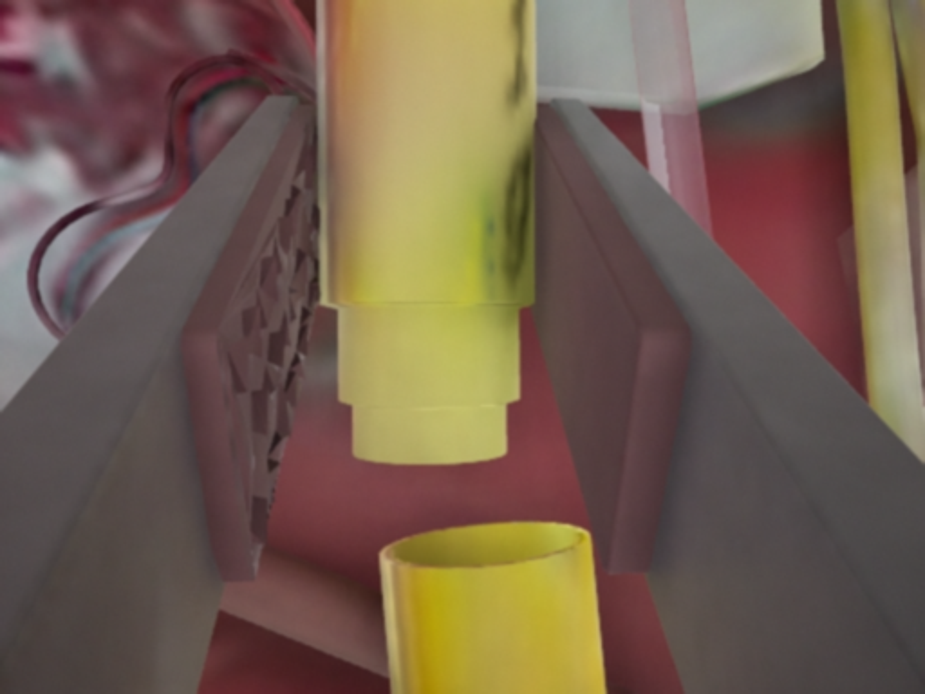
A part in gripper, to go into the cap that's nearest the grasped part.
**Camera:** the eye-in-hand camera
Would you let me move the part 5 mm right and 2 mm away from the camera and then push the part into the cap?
Not yet. Tilt the part's rear end 4.8° left and 2.9° away from the camera, pivoting on its leading end. Then make that move, and guide it straight in.

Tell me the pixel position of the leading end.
(430, 452)

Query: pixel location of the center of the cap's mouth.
(485, 543)

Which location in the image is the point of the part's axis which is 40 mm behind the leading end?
(427, 92)

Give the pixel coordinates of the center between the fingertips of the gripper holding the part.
(425, 186)

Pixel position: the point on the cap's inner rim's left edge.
(392, 552)

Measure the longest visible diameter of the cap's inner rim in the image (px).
184 px

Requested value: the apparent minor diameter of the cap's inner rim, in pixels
39 px

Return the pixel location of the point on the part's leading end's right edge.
(506, 451)

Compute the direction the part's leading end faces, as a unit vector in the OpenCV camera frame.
[0.01, 1.00, 0.02]

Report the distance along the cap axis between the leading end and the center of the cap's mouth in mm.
11 mm

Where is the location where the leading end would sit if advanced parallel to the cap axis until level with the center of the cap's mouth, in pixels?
(439, 552)

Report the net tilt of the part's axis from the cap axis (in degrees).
5.6°
